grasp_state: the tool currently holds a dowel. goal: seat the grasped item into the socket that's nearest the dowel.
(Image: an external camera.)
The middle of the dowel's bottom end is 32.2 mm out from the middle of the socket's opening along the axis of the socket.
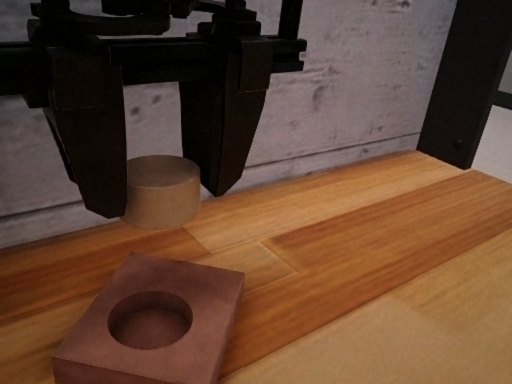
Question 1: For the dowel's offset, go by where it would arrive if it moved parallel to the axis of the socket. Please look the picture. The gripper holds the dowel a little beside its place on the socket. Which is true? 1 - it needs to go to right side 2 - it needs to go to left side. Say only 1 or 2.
2
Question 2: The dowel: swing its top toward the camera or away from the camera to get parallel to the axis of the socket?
Toward
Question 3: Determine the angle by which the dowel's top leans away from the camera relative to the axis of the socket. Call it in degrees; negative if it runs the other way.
+1.6
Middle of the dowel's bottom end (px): [159, 209]
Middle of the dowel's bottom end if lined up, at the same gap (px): [150, 235]
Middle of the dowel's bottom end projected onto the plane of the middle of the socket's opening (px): [159, 286]
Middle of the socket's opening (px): [151, 317]
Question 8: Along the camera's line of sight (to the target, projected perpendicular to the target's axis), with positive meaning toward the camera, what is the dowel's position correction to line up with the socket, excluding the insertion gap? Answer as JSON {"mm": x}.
{"mm": 15.9}
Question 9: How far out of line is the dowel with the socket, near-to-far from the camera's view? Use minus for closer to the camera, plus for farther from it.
+15.9 mm
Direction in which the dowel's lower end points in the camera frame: [-0.04, 0.90, 0.43]
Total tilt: 3.3°
